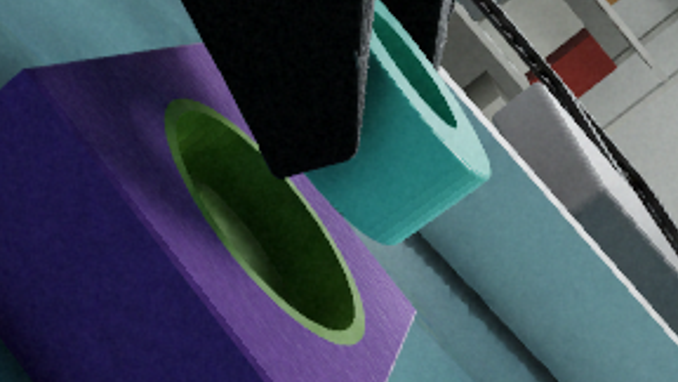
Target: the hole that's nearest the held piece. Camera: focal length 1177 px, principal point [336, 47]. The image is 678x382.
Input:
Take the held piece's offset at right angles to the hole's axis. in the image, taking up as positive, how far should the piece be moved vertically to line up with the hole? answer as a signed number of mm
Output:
-5 mm
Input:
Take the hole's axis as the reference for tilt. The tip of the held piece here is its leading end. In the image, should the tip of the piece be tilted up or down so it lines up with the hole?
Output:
down
